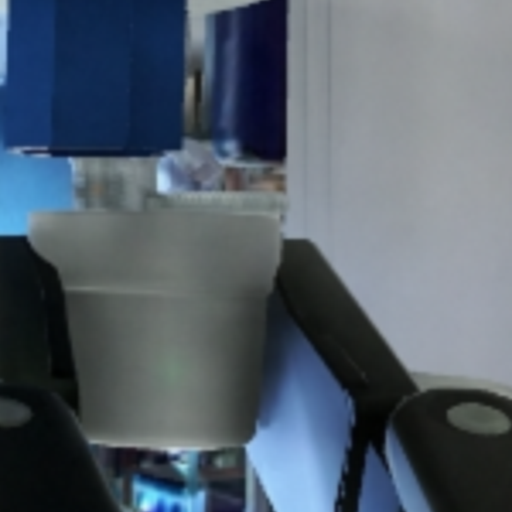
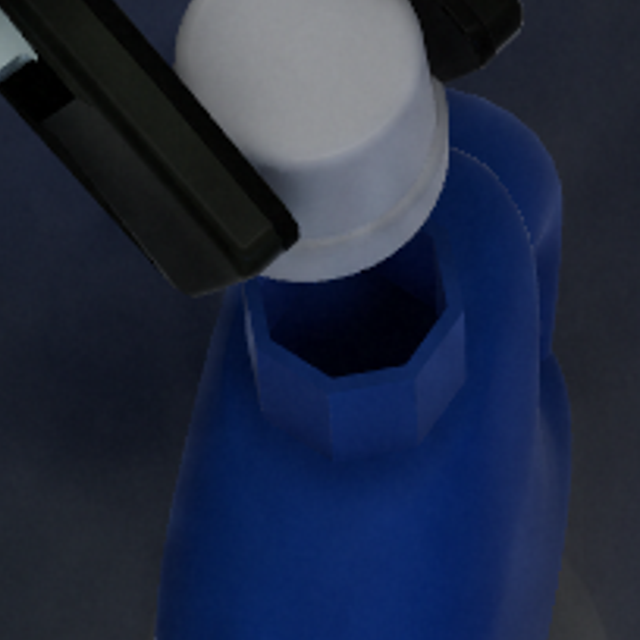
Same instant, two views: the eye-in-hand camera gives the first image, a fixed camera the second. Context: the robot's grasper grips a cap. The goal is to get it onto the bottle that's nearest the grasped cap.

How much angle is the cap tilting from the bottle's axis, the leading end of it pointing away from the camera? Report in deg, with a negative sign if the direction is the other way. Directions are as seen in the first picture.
-0.3

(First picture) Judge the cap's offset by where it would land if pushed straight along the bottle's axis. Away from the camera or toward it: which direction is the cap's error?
Toward the camera.

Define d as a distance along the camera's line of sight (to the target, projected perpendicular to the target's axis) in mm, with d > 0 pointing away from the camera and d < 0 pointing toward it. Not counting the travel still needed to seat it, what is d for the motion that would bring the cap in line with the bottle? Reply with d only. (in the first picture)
9.4
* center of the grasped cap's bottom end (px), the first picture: [152, 213]
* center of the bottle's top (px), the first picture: [94, 153]
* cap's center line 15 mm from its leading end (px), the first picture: [149, 359]
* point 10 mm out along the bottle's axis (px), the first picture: [92, 244]
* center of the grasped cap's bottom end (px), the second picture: [305, 149]
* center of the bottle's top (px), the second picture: [352, 288]
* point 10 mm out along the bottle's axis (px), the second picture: [350, 246]
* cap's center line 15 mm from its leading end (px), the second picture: [301, 85]
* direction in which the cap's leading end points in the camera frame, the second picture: [0.03, 0.36, 0.93]
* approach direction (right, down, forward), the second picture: [0.04, 0.37, 0.93]
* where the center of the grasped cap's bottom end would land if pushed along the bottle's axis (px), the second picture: [307, 178]
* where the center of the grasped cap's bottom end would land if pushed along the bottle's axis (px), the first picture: [153, 147]

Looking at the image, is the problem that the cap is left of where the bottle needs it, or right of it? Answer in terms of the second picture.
It's left of it.

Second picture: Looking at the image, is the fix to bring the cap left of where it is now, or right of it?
The fix is to bring it right.
